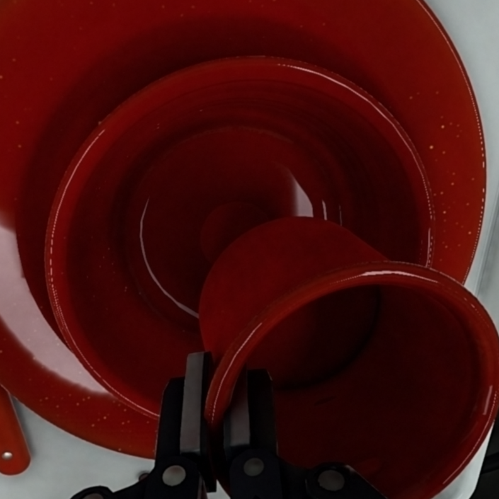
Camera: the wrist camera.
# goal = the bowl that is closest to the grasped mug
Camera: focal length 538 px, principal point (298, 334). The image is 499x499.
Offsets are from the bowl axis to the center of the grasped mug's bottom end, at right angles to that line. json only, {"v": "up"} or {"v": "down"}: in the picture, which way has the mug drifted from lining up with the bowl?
{"v": "down"}

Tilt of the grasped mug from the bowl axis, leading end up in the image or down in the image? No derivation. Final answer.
Down

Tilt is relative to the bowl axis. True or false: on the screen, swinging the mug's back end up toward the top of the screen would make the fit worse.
True

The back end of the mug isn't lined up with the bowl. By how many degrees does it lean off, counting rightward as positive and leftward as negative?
-2°

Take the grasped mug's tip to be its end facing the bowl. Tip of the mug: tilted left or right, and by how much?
Right by 2°
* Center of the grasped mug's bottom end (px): (293, 308)
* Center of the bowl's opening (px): (260, 276)
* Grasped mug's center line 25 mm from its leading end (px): (309, 333)
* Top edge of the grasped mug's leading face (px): (290, 215)
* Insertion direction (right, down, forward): [-0.30, -0.48, 0.82]
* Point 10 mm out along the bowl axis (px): (266, 286)
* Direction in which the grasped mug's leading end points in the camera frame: [-0.26, -0.42, 0.87]
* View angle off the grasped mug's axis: 27 degrees

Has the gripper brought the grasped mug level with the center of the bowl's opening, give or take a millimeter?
No
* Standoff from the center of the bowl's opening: 10.9 mm
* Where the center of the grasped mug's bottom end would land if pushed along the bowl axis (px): (285, 297)
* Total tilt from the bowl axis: 5 degrees
